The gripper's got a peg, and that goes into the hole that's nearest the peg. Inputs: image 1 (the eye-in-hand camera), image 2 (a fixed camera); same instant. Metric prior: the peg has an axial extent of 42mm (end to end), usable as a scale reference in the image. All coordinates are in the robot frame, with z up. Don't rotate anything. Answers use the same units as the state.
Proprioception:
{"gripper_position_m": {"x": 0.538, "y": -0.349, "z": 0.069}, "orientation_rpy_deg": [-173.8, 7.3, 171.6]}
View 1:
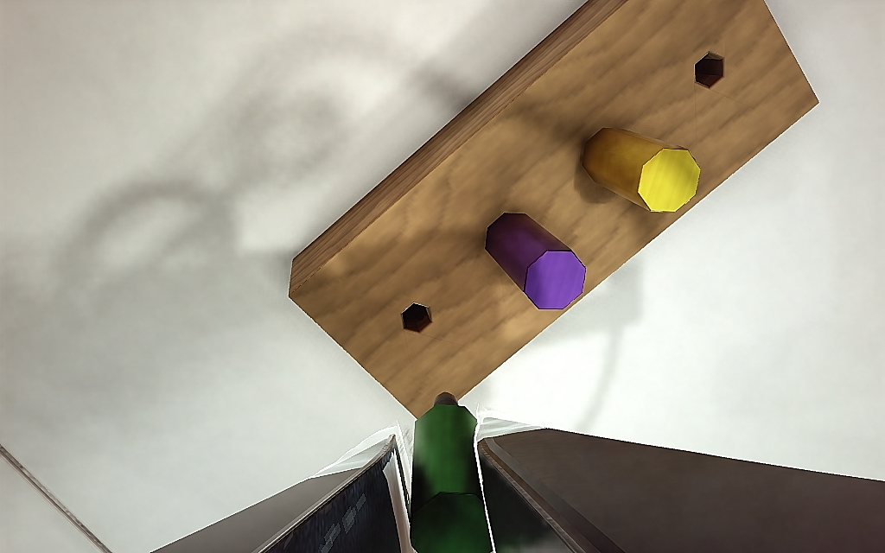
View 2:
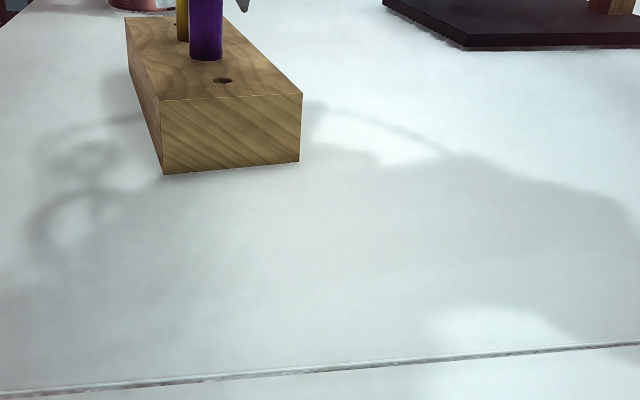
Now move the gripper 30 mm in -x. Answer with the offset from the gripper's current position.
{"x": -0.030, "y": 0.000, "z": 0.000}
